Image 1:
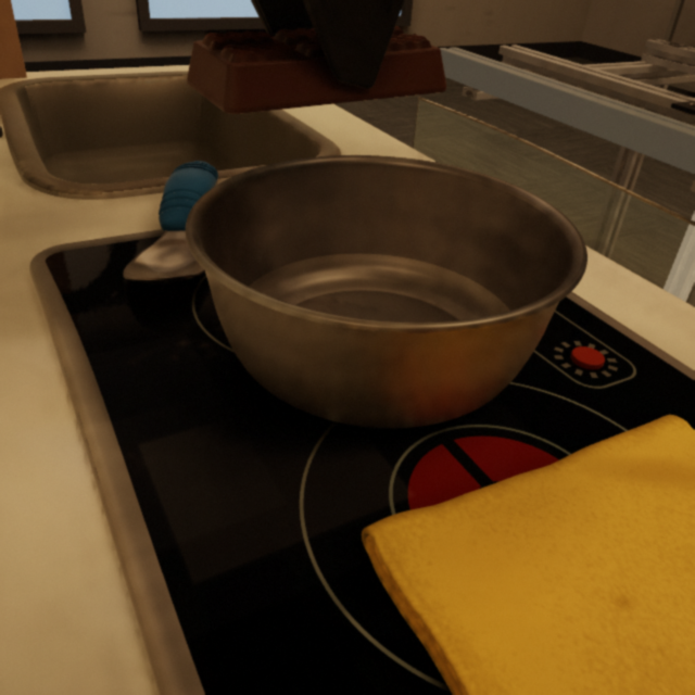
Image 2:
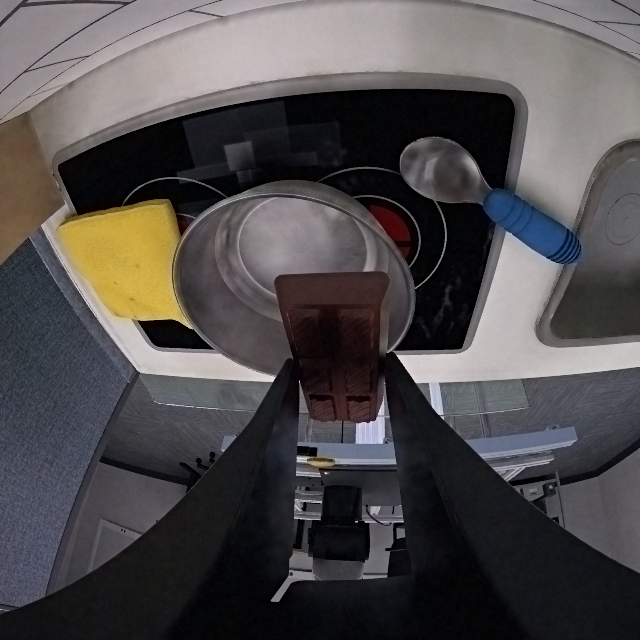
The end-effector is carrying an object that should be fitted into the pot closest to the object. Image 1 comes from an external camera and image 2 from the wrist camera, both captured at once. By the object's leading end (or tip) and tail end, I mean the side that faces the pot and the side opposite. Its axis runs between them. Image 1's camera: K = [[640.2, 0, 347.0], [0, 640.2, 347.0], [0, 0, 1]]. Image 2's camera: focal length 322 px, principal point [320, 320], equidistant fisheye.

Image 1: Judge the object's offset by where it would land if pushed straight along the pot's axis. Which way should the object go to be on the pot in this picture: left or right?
right

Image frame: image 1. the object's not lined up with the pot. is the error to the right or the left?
to the left

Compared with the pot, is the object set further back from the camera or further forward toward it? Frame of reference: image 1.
Further back
